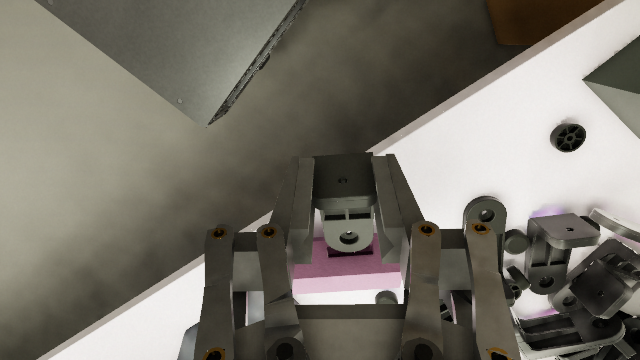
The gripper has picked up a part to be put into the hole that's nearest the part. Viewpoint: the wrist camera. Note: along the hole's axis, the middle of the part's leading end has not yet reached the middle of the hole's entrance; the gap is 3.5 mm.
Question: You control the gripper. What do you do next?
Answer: Tilt the part's rear end 13.9° toward the viewer, pivoting on its leading end. Then push it straight in.
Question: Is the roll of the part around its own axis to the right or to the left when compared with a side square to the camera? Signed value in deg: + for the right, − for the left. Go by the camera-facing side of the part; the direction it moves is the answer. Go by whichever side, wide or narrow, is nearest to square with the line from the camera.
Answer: -1.7
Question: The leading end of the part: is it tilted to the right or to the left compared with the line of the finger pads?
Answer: Right
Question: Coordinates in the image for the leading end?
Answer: [350, 248]
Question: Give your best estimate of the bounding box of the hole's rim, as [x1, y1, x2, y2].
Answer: [326, 243, 374, 257]
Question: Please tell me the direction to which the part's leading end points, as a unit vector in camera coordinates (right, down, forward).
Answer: [0.11, 0.77, 0.63]
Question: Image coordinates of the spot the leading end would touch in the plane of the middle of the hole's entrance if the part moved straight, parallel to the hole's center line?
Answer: [350, 250]
